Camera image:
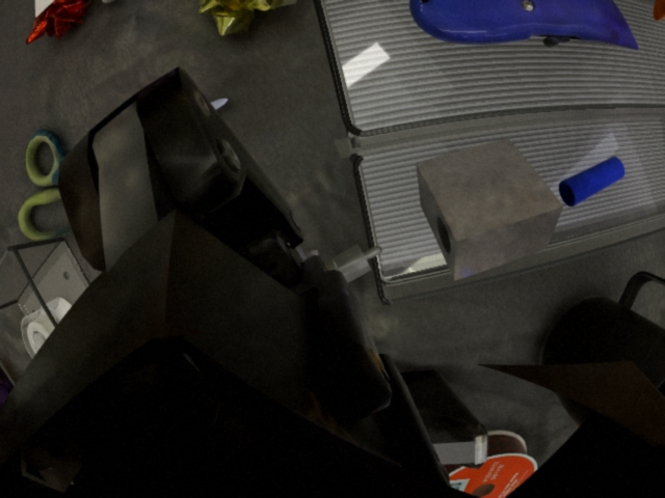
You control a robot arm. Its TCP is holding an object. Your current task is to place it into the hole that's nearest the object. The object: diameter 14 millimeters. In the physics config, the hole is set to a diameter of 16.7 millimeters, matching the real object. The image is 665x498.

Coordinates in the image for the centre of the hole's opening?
(443, 235)

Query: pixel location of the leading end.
(381, 247)

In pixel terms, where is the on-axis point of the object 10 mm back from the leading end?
(360, 259)

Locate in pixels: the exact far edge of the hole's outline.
(439, 236)

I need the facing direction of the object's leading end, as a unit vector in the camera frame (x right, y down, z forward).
[0.88, -0.47, -0.04]

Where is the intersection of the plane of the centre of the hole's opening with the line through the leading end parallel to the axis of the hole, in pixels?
(443, 229)

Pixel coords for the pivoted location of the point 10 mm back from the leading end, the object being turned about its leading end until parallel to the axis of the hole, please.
(359, 254)

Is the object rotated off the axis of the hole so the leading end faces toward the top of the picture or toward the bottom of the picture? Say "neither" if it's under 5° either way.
Up

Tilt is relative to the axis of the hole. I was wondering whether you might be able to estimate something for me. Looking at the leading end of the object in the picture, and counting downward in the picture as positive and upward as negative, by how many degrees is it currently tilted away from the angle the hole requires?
-12°

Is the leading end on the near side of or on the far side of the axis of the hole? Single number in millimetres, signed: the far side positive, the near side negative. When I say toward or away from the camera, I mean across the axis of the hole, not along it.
-3.0

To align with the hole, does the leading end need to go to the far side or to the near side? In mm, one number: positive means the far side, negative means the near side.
3.0

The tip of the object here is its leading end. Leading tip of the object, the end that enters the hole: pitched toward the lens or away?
Away

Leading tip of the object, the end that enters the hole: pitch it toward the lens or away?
Toward the lens
